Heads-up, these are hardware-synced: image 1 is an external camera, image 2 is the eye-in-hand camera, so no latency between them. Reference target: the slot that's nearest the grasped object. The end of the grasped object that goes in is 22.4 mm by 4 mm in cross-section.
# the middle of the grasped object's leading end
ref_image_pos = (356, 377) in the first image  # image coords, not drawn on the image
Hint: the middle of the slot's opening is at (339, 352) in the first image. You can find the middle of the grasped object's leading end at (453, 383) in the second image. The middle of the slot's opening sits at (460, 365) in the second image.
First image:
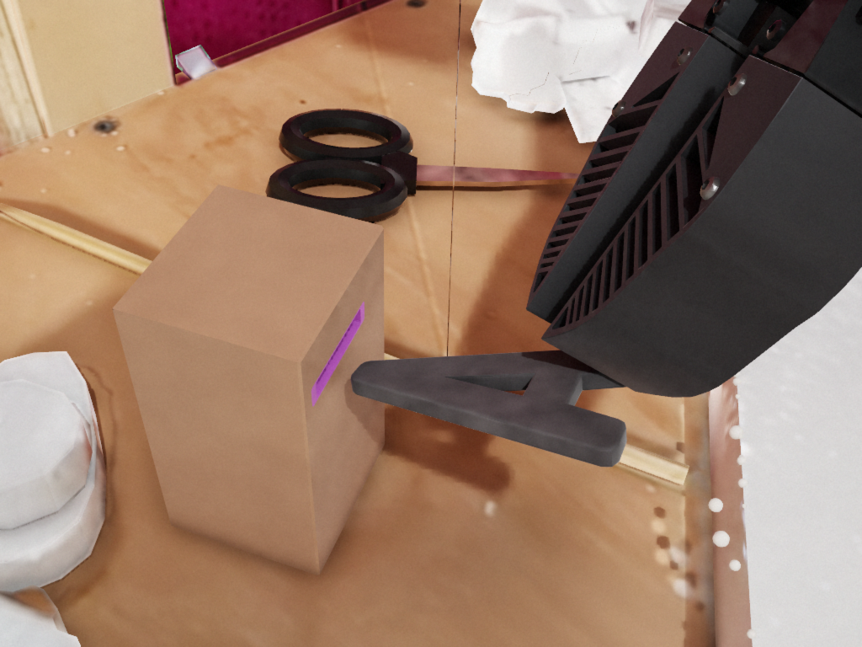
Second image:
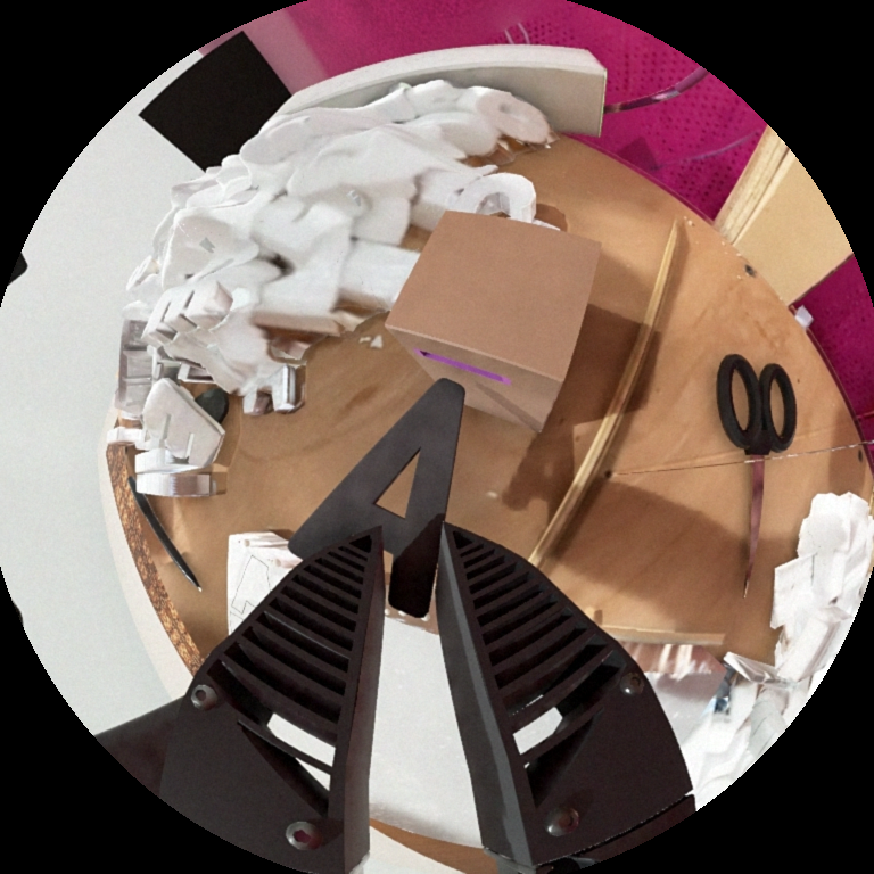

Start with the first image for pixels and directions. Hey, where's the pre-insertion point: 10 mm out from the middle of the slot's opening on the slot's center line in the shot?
(384, 365)
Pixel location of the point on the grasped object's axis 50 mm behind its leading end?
(594, 398)
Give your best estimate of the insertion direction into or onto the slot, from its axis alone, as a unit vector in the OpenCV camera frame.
[-0.94, -0.26, 0.22]
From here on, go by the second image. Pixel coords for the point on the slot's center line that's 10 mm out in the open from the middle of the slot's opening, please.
(445, 400)
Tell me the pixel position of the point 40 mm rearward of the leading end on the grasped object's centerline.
(384, 521)
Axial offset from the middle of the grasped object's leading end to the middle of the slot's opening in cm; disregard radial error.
0.43 cm
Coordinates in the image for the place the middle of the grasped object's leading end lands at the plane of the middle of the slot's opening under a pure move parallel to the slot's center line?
(459, 369)
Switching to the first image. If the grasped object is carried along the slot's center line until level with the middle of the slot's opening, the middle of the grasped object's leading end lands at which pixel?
(337, 371)
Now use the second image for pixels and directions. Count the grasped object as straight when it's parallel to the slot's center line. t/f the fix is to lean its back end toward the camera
false
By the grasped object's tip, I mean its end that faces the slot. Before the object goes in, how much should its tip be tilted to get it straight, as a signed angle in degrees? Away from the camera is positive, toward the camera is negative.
-14°
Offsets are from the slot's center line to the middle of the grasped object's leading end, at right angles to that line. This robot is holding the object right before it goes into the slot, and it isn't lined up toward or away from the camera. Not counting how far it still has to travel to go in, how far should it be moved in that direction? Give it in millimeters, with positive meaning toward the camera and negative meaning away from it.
+4.7 mm
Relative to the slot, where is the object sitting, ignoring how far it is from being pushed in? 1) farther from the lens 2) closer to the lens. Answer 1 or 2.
1
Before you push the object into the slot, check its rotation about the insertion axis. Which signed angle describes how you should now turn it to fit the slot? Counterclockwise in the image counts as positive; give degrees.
+15°
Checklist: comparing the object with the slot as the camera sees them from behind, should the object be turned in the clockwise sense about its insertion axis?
No
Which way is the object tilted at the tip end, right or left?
Right
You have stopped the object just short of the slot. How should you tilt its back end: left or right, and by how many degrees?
Right, 4°
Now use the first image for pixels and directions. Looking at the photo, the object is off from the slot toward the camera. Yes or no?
No
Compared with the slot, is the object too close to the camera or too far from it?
Too far
